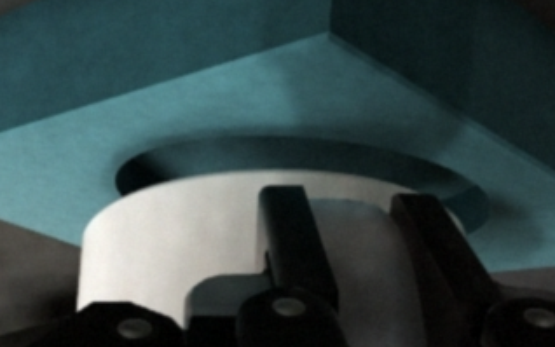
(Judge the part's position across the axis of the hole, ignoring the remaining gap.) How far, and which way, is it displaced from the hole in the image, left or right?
5.4 mm left
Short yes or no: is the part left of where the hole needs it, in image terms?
Yes
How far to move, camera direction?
6.7 mm away from the camera.
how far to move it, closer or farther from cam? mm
farther, 6.7 mm
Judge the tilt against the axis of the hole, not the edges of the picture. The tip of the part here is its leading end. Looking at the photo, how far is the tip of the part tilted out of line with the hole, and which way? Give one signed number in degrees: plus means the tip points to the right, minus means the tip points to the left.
-5°
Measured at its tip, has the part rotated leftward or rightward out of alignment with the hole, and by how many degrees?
Leftward, 5°
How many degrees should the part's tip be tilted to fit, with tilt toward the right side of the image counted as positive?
5°
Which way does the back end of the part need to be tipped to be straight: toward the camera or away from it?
The back end needs to be tipped away from the camera.
